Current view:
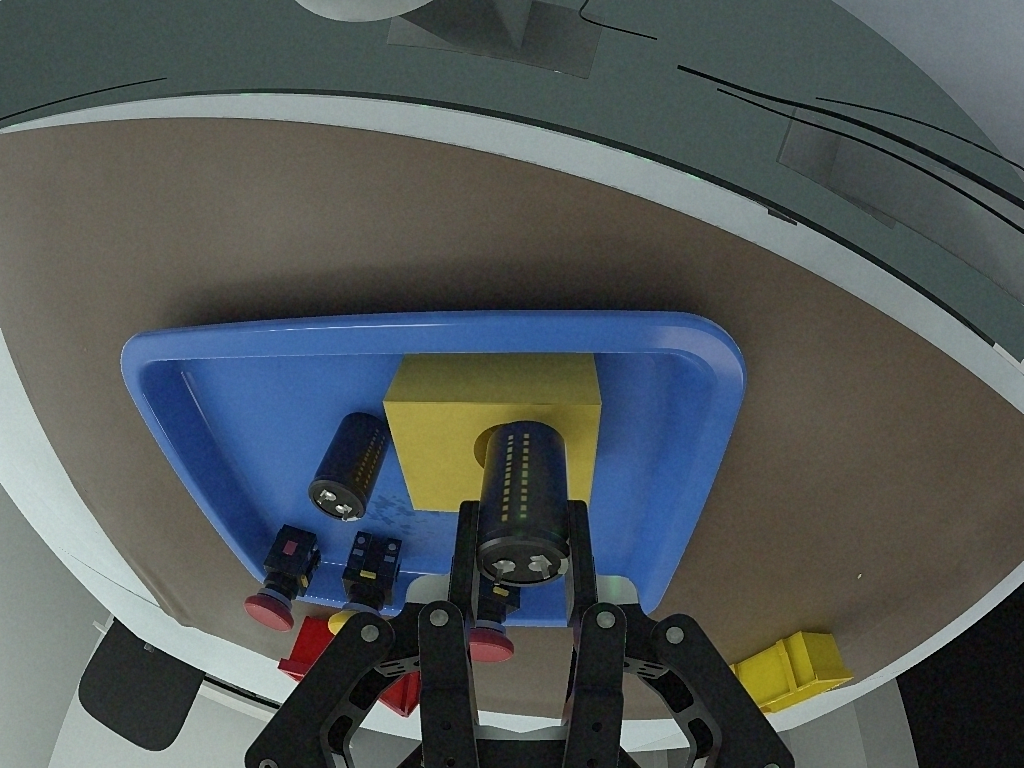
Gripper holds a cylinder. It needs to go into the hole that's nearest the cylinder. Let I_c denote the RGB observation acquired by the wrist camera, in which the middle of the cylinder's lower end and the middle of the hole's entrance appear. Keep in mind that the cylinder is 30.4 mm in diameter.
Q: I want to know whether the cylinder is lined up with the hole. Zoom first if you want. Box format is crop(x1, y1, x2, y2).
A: crop(400, 340, 750, 690)
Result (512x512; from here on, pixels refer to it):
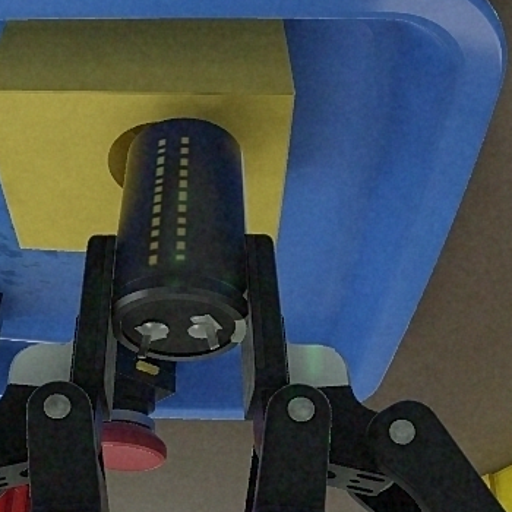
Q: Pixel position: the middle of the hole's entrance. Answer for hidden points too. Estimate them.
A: (165, 165)
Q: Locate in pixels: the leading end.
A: (185, 158)
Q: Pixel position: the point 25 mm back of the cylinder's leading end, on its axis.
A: (182, 232)
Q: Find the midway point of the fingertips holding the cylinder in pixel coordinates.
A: (179, 255)
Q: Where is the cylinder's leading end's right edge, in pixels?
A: (242, 161)
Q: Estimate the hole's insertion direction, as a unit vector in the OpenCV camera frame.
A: [0.06, -0.58, 0.81]
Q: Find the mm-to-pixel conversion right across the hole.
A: 3.4
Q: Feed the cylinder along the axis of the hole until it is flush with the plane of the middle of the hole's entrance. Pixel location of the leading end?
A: (186, 128)
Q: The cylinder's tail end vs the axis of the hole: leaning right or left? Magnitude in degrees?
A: 0°
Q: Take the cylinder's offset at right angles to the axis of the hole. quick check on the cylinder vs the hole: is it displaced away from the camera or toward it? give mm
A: toward the camera, 15.1 mm
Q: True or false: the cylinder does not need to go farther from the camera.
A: False
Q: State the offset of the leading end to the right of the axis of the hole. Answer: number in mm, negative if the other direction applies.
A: +5.5
